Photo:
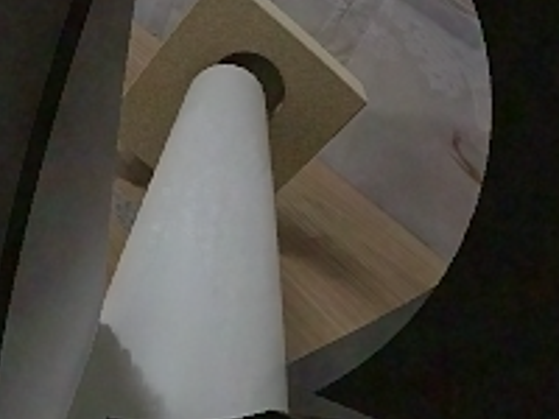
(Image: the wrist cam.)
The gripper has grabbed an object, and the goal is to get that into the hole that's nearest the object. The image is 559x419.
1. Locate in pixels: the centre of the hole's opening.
(245, 90)
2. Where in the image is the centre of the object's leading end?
(225, 101)
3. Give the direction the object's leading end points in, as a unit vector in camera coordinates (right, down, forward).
[0.06, -0.42, 0.91]
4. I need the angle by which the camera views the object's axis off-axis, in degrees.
18°
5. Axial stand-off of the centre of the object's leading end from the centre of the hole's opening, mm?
Can't tell exactly from this far: roughly 0 to 23 mm. A closer look would help.
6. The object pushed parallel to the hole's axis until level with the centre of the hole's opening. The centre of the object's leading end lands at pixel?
(229, 97)
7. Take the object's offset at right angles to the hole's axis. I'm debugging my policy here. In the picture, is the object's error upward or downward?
Downward
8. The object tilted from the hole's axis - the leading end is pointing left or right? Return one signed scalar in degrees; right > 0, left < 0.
-8
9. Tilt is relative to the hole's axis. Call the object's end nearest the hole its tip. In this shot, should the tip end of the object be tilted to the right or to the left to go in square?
It should be tilted to the right.
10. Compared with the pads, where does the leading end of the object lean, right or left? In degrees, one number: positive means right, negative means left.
2
